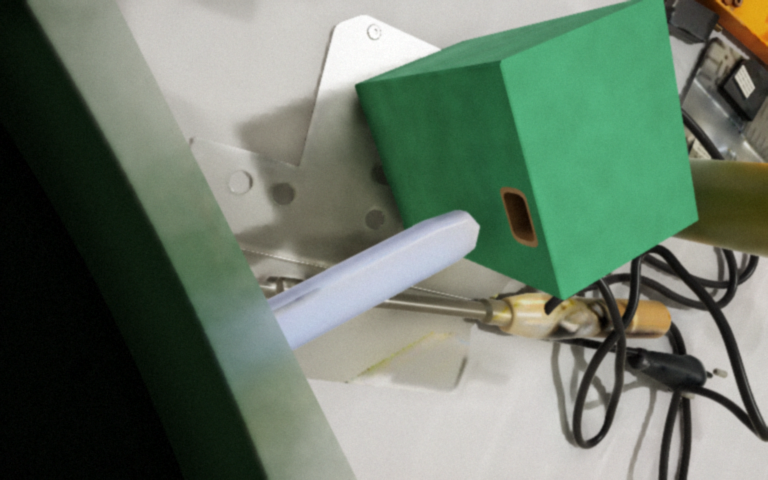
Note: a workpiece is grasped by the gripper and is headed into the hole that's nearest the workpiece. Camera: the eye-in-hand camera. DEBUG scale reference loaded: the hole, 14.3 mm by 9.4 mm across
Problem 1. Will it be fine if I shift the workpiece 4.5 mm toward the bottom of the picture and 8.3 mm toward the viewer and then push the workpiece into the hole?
Yes. It's already straight, so go ahead.
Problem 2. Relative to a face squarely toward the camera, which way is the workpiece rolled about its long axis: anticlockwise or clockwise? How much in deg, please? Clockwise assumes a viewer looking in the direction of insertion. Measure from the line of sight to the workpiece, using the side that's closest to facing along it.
22° clockwise
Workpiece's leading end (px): (474, 221)
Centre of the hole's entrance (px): (518, 217)
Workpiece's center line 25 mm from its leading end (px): (398, 261)
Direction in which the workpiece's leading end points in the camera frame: [0.85, -0.44, 0.28]
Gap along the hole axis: 8.4 mm
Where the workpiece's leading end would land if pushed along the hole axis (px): (498, 209)
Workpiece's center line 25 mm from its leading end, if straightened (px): (398, 260)
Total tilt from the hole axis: 1°
